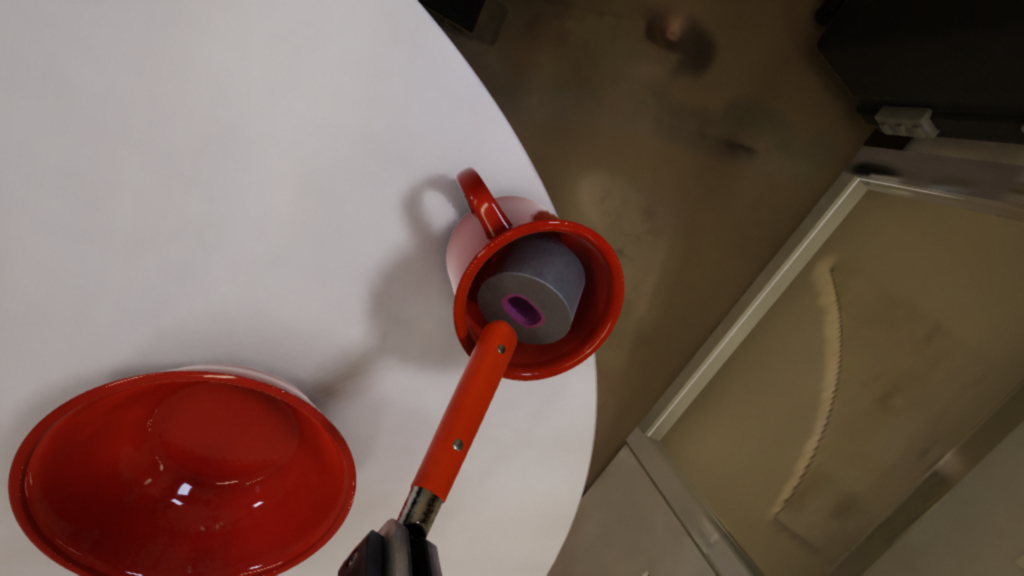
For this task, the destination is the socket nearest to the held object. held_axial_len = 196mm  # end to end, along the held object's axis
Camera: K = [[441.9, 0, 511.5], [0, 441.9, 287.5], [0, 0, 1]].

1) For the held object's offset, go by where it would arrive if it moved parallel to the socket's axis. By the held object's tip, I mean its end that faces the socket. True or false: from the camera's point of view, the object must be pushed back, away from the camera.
True
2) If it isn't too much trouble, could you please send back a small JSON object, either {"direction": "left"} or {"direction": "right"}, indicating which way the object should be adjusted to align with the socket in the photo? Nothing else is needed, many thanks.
{"direction": "right"}
